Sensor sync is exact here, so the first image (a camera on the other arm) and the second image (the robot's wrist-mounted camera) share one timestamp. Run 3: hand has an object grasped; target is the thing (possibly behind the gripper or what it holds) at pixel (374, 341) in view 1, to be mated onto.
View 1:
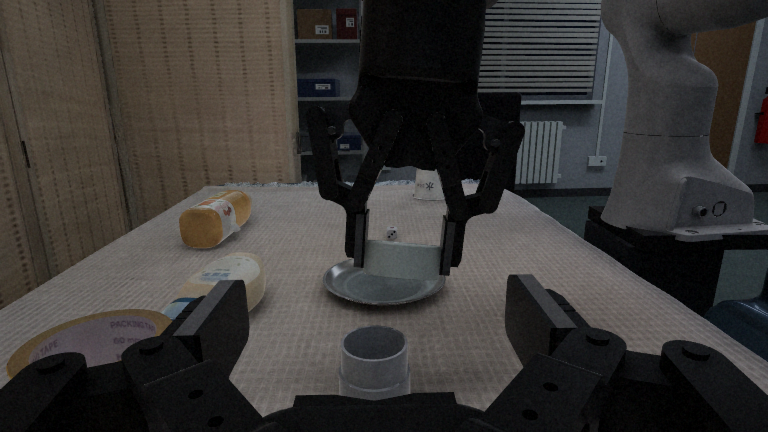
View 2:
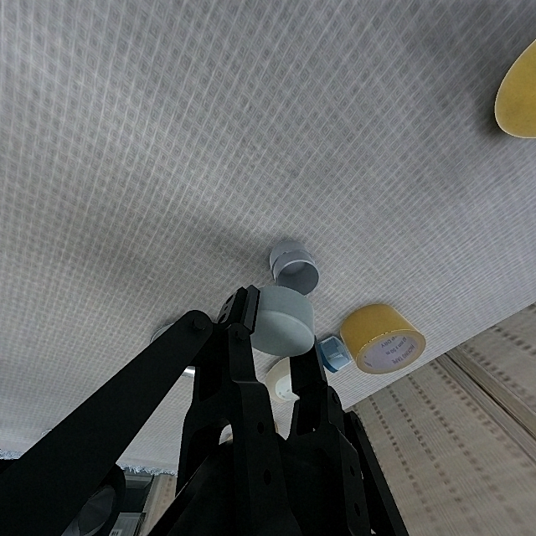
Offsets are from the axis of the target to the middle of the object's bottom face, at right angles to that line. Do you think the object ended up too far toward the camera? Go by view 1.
No
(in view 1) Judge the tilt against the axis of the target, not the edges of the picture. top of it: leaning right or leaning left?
right
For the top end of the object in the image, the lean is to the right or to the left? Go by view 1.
right
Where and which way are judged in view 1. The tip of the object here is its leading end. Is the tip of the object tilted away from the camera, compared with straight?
No
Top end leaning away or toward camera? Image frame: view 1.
away
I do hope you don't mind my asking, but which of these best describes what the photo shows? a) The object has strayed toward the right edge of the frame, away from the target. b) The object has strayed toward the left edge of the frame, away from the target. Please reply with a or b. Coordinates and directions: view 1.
a
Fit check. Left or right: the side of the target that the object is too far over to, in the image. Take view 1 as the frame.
Right
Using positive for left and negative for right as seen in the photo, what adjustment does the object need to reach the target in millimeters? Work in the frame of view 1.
+18.2 mm
